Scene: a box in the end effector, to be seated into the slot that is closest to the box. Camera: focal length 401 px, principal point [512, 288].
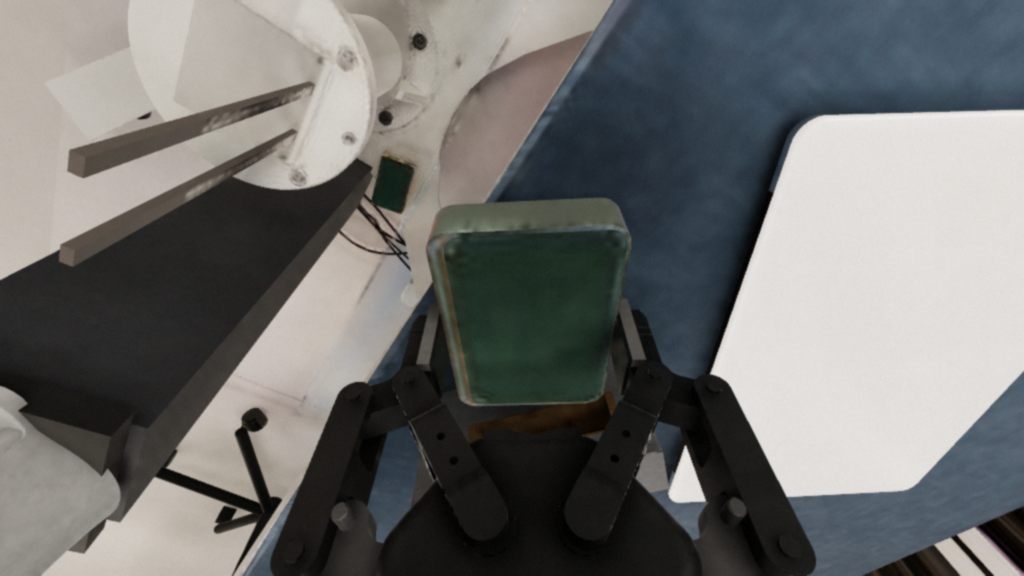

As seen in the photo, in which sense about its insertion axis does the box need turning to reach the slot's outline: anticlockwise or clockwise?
anticlockwise

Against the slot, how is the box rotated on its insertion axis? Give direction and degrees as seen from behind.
Clockwise 3.8°

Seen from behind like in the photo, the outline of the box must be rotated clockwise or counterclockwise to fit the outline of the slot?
counterclockwise

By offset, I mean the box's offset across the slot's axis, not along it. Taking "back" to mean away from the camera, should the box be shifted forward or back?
forward

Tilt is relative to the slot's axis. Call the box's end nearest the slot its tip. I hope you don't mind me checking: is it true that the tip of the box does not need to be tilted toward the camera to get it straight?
No

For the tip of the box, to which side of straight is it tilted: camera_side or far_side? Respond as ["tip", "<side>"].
["tip", "far_side"]

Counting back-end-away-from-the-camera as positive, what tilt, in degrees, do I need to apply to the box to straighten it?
11.7 degrees

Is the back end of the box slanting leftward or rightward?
It slants rightward.
